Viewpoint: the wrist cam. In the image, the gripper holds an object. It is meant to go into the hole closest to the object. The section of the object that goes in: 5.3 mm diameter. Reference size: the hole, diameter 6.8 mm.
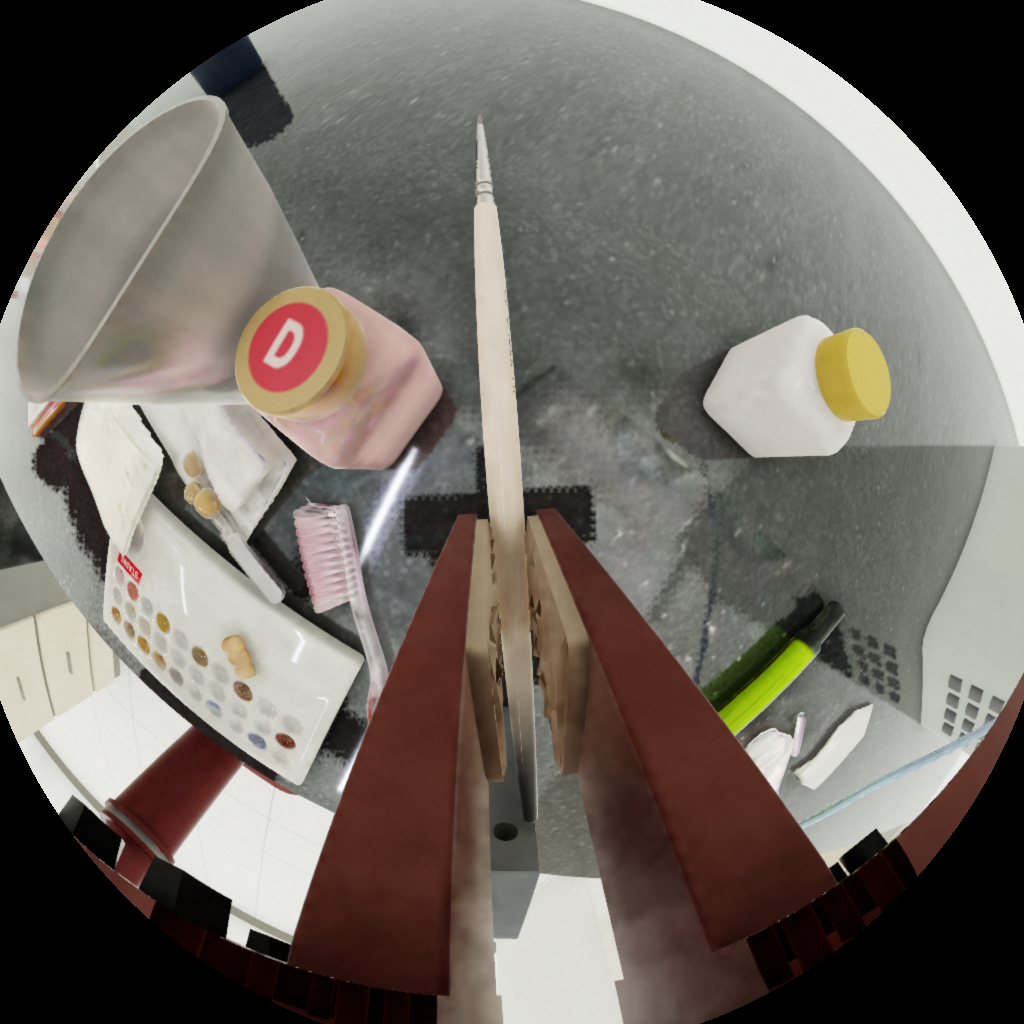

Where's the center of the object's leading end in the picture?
[530, 819]

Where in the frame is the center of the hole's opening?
[505, 831]

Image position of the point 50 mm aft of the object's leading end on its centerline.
[519, 675]

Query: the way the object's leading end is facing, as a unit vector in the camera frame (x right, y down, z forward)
[0.07, 0.99, 0.10]

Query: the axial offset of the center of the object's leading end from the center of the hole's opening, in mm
2.3 mm

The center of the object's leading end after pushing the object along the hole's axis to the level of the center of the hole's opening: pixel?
[529, 824]

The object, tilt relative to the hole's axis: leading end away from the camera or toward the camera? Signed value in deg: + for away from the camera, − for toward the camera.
2

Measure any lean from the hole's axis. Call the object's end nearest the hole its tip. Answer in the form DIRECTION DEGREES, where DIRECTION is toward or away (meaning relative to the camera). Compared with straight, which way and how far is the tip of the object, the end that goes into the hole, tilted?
away 2

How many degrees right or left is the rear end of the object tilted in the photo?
9° left.

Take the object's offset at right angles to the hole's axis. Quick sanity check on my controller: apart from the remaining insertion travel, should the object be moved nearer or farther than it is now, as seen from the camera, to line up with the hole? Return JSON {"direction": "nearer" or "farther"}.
{"direction": "nearer"}

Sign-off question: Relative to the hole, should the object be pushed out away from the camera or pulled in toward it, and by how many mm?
In toward the camera, 3.9 mm

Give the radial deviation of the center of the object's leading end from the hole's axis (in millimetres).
7.3 mm
